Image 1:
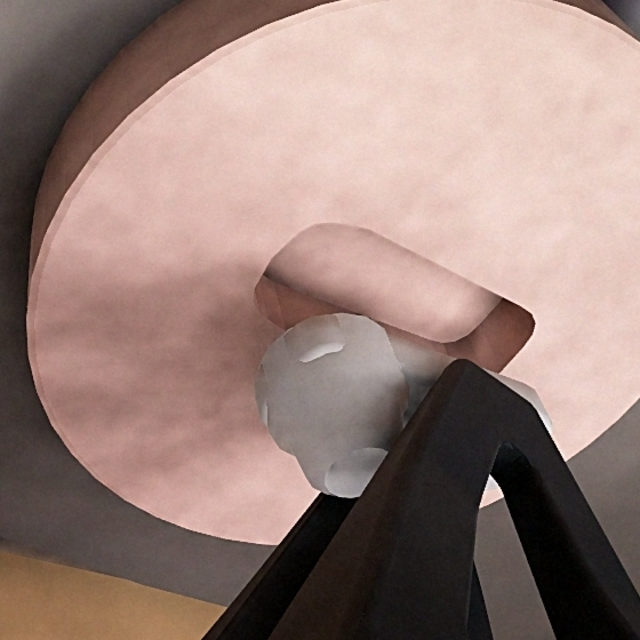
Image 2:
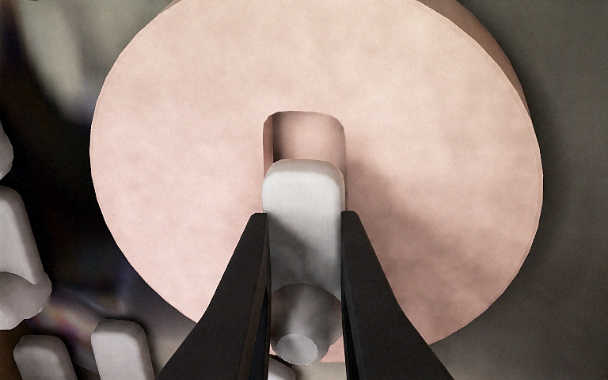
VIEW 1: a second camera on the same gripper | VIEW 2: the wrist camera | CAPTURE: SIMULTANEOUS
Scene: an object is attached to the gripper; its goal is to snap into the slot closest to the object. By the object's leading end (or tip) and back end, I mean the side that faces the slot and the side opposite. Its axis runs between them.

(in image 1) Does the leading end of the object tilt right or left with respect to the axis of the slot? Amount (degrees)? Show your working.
Leading end at [400, 385]
10 mm back along its center line: [421, 440]
If it were straight, that would be at [419, 439]
The difference has a component of 1.8 px right
At about 7.39 px/mm, that's 1.8 / 7.39 = 0.2 mm
Its back end leans asin(0.2 / 10) = 1° that way, so its leading end points left
=> Left, 1°

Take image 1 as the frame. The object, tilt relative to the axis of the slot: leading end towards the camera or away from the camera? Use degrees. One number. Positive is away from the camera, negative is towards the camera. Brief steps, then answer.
If it were straight, the object would be seen about 49° from end-on
It's seen about 51° from end-on
Its back end leans 51 - 49 = 2° away from the camera, so its leading end points towards the camera
=> -2
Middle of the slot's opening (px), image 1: [400, 312]
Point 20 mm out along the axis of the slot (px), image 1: [438, 409]
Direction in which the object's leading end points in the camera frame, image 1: [-0.27, -0.51, 0.81]
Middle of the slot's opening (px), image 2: [305, 202]
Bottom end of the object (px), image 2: [308, 246]
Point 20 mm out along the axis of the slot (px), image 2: [291, 252]
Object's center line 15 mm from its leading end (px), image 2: [297, 287]
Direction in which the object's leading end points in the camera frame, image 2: [0.16, -0.50, 0.85]
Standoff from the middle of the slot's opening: 13.9 mm
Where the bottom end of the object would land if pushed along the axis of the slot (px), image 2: [317, 212]
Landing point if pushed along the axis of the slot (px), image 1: [376, 319]

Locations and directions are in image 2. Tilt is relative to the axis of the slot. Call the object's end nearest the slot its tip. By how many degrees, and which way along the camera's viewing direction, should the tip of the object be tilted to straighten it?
2° toward the camera

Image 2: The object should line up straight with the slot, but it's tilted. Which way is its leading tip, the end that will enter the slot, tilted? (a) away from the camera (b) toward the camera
a
